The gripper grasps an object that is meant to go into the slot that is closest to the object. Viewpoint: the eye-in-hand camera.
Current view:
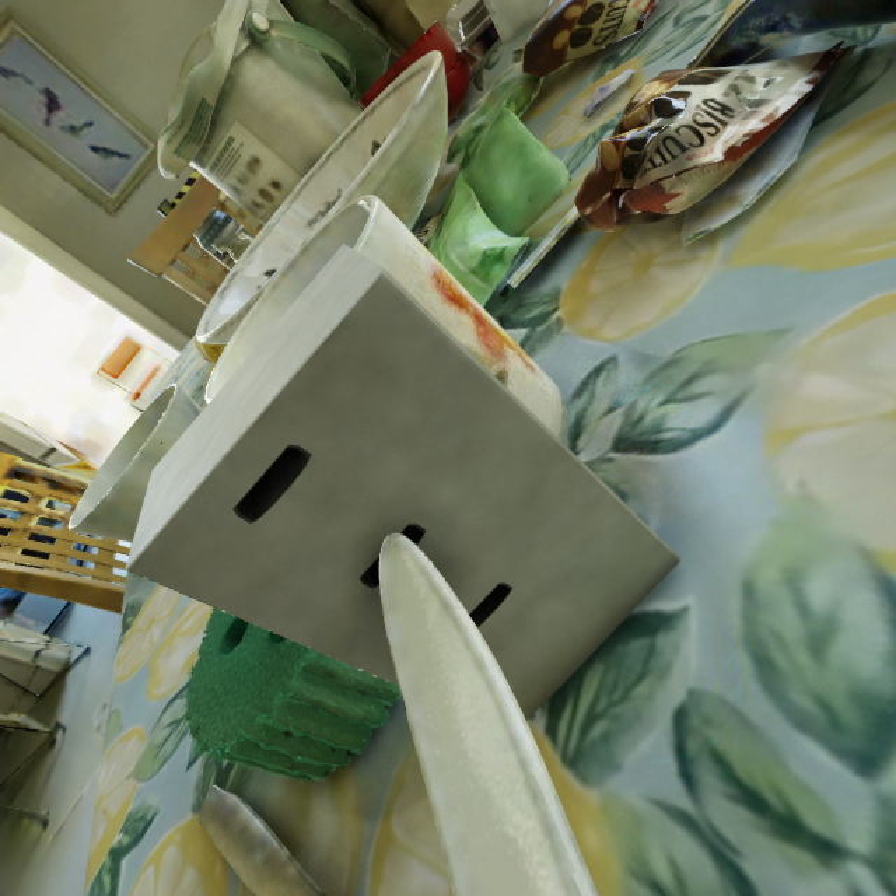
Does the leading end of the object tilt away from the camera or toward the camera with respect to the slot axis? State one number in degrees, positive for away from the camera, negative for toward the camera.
-1
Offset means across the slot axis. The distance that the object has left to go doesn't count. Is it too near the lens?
Yes
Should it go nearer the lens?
No
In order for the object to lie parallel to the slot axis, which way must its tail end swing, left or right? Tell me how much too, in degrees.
right, 1°
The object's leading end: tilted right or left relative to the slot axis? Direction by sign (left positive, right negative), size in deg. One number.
-1
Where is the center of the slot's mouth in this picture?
[393, 556]
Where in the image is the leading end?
[389, 537]
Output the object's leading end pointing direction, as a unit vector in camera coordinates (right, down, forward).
[-0.32, -0.45, 0.84]
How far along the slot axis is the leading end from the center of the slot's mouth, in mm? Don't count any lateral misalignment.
2.5 mm
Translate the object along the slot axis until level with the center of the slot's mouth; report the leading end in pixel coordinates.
[386, 529]
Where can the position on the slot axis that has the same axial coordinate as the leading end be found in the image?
[396, 564]
